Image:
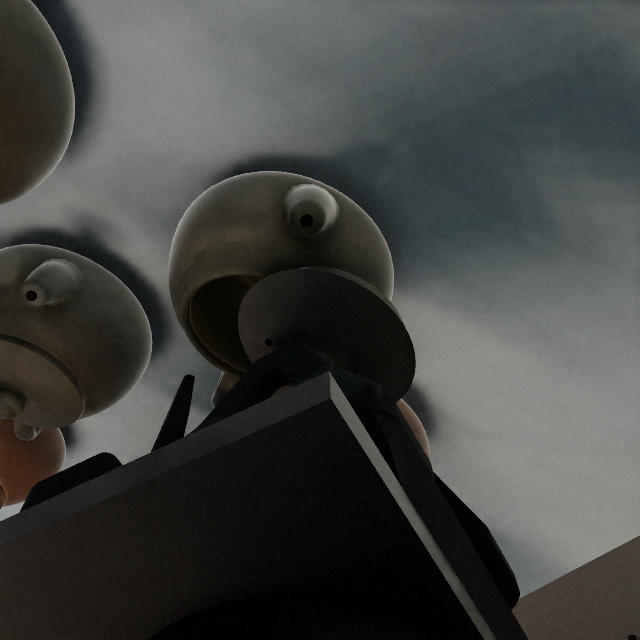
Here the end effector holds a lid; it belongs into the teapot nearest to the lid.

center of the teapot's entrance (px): (258, 333)
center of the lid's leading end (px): (333, 329)
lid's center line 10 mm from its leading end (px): (321, 351)
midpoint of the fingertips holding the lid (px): (299, 371)
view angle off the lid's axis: 44 degrees
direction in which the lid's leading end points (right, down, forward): [0.34, -0.60, 0.72]
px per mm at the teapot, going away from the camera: 2.1
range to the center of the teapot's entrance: 22.9 cm
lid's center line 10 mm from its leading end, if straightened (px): (326, 354)
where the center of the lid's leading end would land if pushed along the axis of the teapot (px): (337, 315)
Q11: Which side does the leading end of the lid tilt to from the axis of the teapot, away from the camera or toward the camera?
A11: away
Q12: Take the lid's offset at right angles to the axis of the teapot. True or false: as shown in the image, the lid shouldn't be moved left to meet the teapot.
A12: False
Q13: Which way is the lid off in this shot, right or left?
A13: It's off to the right.
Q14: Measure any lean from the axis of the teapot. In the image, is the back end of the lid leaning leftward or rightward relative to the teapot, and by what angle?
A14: Leftward, 8°
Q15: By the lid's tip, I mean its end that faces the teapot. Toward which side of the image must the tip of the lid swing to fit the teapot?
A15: Left
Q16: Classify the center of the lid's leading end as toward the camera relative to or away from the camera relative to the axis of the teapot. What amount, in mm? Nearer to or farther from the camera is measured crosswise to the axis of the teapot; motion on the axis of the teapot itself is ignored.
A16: 19 mm toward
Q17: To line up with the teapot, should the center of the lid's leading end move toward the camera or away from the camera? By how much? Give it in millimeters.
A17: 19 mm away
